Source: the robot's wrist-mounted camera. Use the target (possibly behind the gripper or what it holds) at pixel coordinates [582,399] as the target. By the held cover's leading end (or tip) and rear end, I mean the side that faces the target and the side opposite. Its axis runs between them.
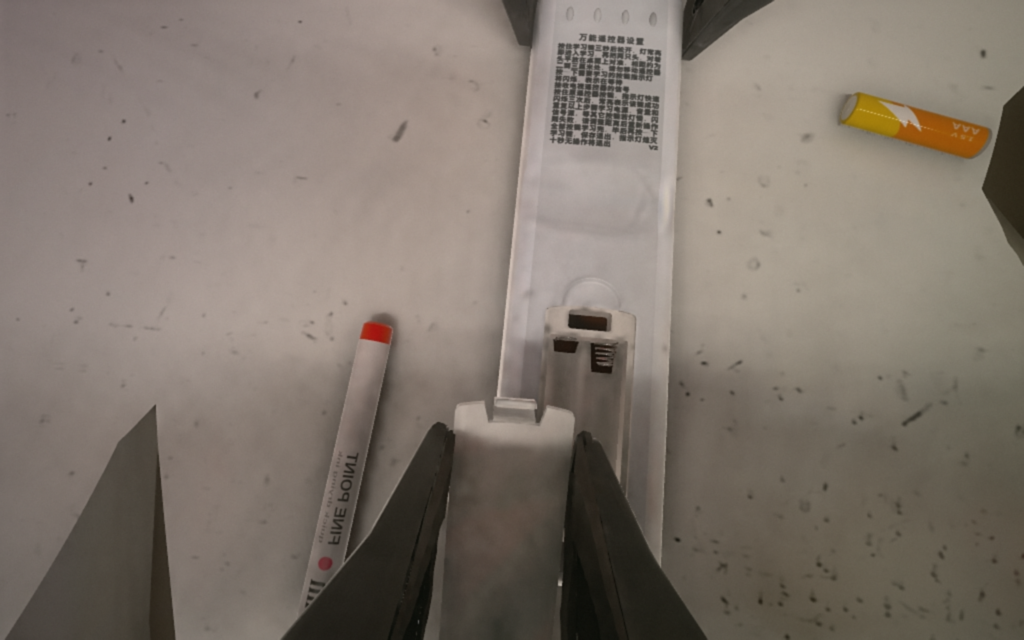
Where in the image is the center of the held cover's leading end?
(513,400)

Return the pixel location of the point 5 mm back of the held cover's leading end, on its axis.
(514,407)

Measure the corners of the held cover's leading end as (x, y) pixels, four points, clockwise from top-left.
(494,394), (533,397), (532,407), (493,404)

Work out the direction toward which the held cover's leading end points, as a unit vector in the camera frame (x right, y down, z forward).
[-0.03, -0.14, 0.99]

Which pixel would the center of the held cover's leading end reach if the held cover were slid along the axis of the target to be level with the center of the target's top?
(514,400)

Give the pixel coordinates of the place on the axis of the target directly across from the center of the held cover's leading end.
(596,400)

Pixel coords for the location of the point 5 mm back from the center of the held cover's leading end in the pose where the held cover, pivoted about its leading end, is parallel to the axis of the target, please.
(513,401)

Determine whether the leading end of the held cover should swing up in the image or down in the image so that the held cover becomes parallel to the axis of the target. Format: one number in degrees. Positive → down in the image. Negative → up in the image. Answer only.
+16
